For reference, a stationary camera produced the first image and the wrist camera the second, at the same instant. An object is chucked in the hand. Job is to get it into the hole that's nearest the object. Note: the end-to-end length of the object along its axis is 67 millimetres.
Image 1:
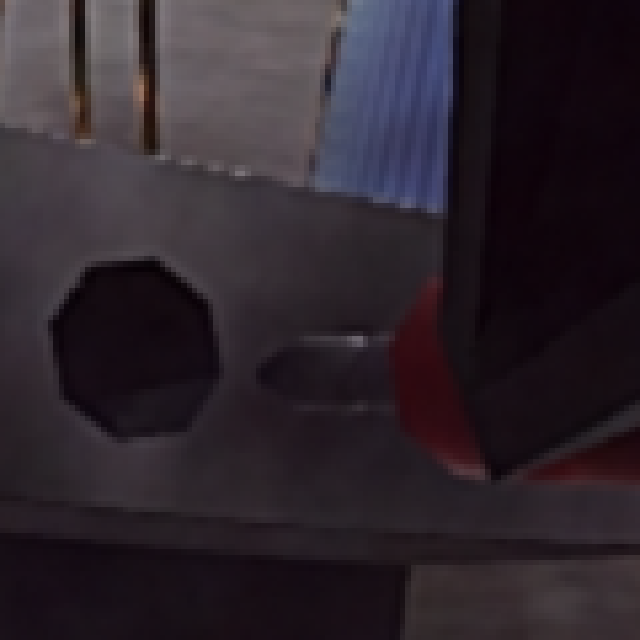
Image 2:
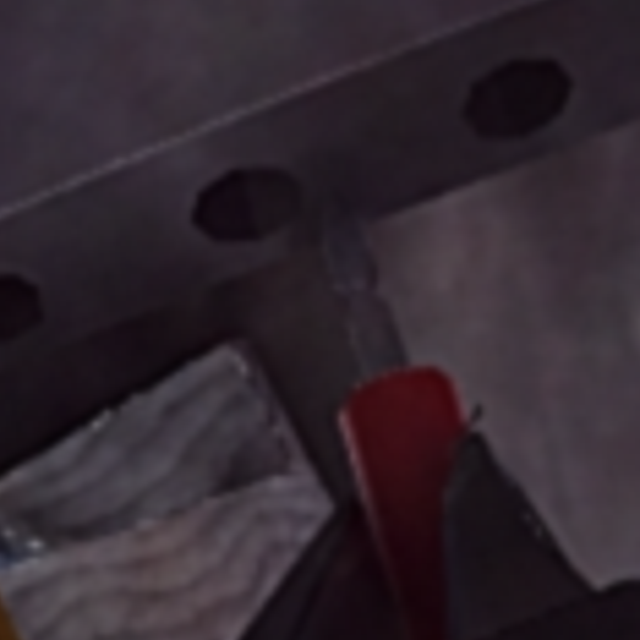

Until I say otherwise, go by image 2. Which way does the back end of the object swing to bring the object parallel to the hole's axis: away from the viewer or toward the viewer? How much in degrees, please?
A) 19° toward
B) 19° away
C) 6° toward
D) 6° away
C
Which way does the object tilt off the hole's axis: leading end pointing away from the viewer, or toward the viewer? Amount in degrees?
6° toward
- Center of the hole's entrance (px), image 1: (137, 349)
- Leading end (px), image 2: (331, 193)
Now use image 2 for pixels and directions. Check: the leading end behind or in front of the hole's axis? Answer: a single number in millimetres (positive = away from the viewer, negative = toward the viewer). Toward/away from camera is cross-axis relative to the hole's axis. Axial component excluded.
-0.4
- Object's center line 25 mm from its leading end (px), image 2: (380, 347)
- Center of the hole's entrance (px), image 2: (248, 205)
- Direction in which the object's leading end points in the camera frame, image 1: [-0.57, 0.22, 0.79]
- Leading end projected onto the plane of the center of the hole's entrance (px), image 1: (255, 377)
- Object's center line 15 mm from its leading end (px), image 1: (355, 373)
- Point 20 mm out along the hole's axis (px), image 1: (246, 321)
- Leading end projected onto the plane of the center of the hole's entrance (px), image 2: (326, 179)
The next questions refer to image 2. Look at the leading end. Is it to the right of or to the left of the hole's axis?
Right
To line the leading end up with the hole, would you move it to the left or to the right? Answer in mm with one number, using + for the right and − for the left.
-11.4
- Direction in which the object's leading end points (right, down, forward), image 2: [-0.26, -0.85, 0.47]
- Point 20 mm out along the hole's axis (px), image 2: (280, 319)
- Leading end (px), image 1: (269, 374)
